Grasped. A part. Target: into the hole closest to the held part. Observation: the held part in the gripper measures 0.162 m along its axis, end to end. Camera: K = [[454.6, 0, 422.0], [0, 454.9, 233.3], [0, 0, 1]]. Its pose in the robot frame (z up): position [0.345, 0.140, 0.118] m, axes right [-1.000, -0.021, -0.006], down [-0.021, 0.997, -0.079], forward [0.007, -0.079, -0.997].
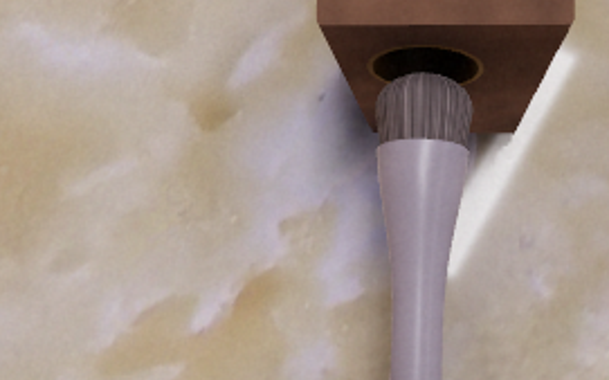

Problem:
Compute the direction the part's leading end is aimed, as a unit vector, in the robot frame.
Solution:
[-0.01, -1.00, -0.01]
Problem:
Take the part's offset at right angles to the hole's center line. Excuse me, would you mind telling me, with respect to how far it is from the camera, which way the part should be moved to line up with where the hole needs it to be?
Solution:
Farther from the camera
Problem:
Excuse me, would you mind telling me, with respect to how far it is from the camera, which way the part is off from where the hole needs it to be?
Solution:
Too near the camera
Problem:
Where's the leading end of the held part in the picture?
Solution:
(424, 77)
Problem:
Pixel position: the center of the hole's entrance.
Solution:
(425, 69)
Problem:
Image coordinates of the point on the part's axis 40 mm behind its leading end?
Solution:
(418, 308)
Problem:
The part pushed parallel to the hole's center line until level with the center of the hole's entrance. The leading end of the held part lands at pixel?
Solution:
(425, 65)
